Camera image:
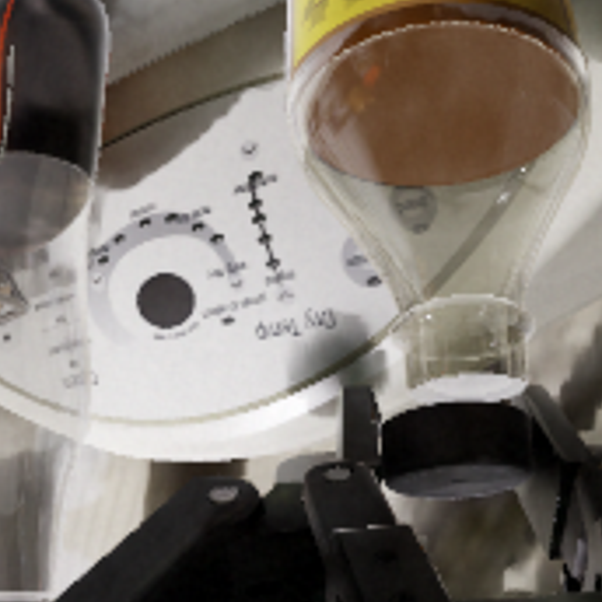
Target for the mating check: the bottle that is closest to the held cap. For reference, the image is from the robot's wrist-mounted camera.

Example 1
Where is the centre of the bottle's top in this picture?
[467, 391]

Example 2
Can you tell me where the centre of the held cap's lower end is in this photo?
[454, 426]

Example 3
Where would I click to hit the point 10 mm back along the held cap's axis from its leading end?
[458, 474]

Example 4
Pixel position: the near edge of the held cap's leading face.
[452, 400]

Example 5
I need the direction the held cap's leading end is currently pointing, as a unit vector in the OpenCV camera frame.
[-0.02, -0.92, 0.40]

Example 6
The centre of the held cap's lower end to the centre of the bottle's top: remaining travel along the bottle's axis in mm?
6 mm

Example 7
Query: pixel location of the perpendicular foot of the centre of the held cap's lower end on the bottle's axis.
[470, 420]

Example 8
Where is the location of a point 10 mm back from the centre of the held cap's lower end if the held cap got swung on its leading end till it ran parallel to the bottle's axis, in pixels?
[458, 475]

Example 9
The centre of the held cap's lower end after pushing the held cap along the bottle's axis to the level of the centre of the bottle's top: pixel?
[452, 398]

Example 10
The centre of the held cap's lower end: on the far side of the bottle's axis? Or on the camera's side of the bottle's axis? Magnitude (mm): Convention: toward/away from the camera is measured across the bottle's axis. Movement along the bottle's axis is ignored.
Can't tell exactly from this view: somewhere between 0 mm and 12 mm to the far side. A closer look or another angle would help.

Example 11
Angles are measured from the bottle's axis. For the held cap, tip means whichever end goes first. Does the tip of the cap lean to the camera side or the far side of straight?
It leans to the far side, by 6°.

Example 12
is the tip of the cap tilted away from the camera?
yes

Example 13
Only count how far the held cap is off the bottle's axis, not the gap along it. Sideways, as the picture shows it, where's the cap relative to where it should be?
Too far left
